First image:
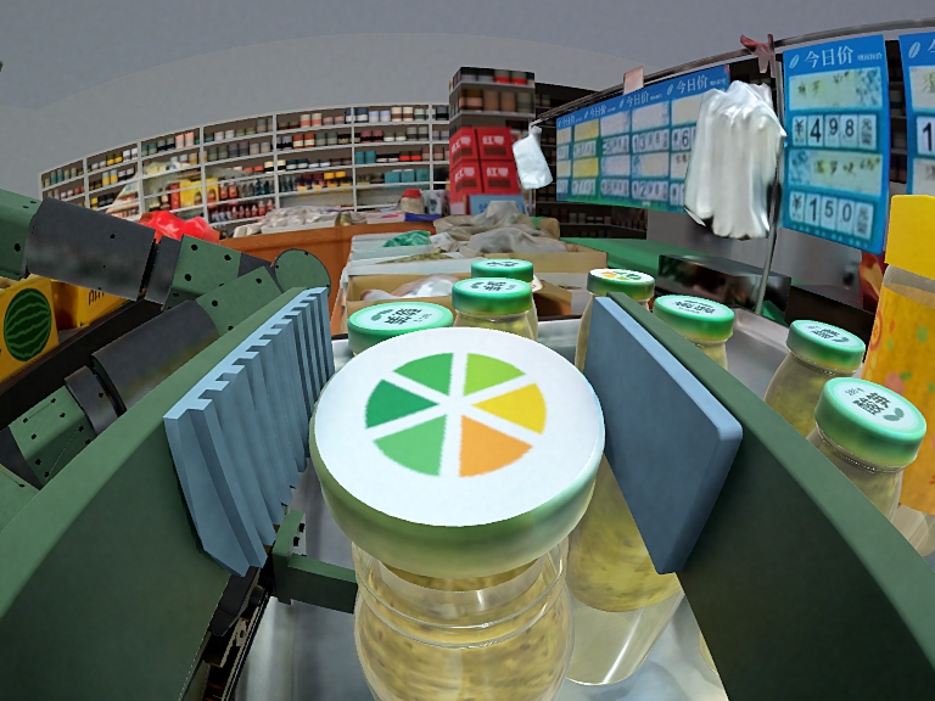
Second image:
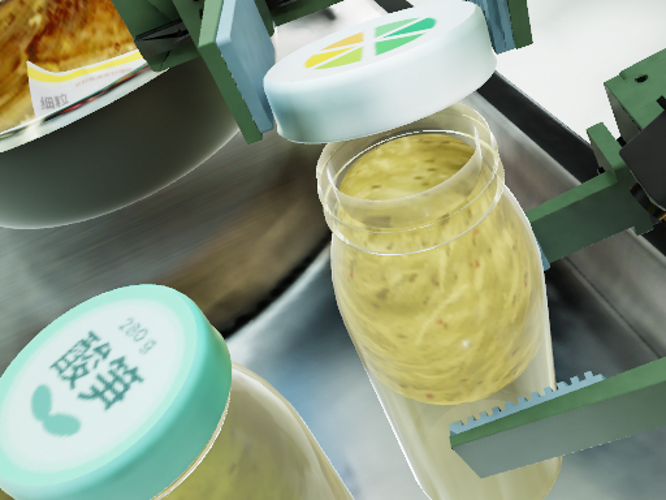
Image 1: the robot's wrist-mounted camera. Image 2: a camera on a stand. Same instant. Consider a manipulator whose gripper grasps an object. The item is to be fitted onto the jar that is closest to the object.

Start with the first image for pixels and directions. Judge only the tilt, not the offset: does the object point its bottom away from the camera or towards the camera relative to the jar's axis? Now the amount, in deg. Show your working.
If it were straight, the object would be seen about 55° from end-on
It's seen about 41° from end-on
Its top leans 55 - 41 = 14° towards the camera, so its bottom points away from the camera
Final answer: away, 14 degrees
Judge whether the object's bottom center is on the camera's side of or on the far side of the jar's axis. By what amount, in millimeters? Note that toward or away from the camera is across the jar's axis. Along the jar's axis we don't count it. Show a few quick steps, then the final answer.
The first image: bottom at [457, 453], jar at [459, 516]
The second image: bottom at [383, 94], jar at [398, 146]
Let g be the gap along the axis, d the offset away from the first image's camera, and s the offset to the right in the first image
s ≈ 0.0 mm
In the first image it looks 12.0 mm out along the axis: 0.72 g + 0.69 d = 12.0
In the second image it looks 12.5 mm out along the axis: 0.83 g - 0.56 d - 0.01 s = 12.5
Solving: g = 15.7 mm, d = 1.0 mm
Final answer: far side, 1.0 mm
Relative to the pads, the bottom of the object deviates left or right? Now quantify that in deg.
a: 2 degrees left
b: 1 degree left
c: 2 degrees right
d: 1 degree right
c
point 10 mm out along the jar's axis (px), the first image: [458, 479]
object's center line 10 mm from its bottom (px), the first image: [456, 415]
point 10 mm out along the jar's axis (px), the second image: [389, 113]
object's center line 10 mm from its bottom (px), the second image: [371, 52]
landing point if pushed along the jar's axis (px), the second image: [399, 148]
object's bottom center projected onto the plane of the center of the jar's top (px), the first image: [459, 513]
